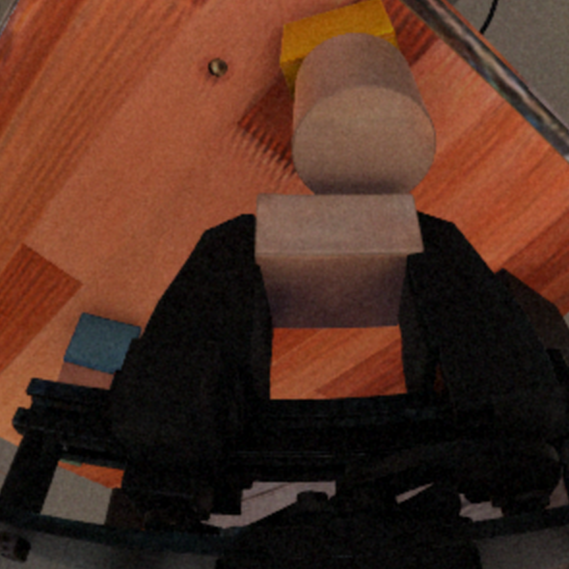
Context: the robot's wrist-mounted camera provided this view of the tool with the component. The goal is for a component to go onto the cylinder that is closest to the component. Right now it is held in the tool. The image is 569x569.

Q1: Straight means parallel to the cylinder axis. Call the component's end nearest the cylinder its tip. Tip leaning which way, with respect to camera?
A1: Toward the camera.

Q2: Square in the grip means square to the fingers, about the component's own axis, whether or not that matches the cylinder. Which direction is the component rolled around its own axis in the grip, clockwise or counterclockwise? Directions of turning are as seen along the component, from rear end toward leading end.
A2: clockwise

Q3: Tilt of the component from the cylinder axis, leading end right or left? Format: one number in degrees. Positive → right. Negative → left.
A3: 0

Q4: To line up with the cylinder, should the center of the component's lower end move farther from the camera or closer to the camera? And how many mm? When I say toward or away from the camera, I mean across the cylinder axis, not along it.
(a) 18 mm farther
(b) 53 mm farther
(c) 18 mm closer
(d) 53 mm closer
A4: c

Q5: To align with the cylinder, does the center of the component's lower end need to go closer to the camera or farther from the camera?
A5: closer

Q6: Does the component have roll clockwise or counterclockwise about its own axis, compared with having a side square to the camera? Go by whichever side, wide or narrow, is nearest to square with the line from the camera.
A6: clockwise

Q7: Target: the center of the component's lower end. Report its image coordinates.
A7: [330, 237]

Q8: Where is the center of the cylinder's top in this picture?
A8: [365, 152]

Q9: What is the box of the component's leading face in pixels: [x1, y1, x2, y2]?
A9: [256, 189, 413, 274]

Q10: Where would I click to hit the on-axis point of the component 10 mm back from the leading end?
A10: [333, 277]

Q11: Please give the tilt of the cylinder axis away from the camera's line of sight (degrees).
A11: 33

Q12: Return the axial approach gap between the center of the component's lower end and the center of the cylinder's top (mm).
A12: 4

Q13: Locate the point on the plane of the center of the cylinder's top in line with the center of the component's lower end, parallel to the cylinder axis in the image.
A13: [329, 224]
